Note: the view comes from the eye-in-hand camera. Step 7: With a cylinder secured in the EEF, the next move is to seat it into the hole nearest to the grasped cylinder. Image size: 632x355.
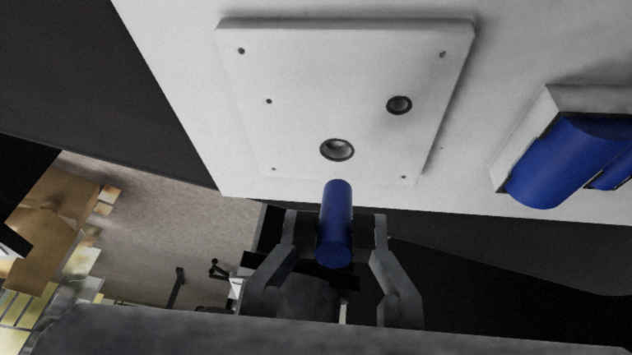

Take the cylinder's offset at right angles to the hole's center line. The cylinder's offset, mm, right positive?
2.6 mm

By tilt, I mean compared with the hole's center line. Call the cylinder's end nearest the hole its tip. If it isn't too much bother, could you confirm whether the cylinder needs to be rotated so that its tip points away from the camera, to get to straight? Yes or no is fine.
No
